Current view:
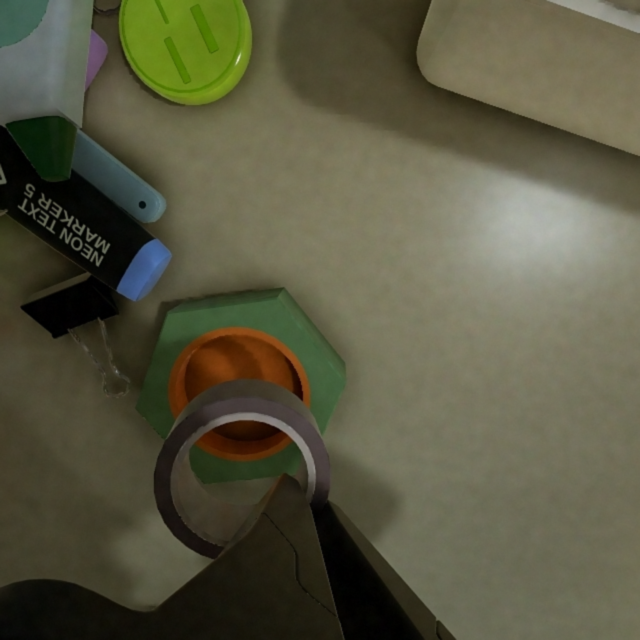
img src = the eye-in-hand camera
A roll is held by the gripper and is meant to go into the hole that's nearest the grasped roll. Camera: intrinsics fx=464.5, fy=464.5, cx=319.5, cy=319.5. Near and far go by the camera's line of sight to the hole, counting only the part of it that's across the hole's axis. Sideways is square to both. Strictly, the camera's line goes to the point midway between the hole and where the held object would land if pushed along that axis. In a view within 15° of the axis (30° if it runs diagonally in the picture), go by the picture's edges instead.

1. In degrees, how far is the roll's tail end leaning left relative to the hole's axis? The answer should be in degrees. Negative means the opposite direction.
-6
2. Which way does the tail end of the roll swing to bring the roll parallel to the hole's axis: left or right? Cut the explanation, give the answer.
left
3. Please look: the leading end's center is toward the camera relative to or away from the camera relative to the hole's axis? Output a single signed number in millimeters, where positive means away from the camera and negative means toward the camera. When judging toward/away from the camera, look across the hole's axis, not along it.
-4.8
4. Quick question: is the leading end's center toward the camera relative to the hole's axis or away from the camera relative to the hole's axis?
toward
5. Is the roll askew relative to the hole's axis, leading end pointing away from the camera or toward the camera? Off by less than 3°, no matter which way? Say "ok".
away
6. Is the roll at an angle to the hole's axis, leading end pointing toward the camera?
no
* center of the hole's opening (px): (239, 396)
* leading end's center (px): (246, 452)
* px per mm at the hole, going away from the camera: 2.9
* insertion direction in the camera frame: [0.03, -0.22, 0.97]
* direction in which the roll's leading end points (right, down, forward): [-0.13, -0.12, 0.98]
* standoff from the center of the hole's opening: 37.5 mm
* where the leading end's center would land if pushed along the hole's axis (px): (268, 393)
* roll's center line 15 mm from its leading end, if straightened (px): (232, 488)
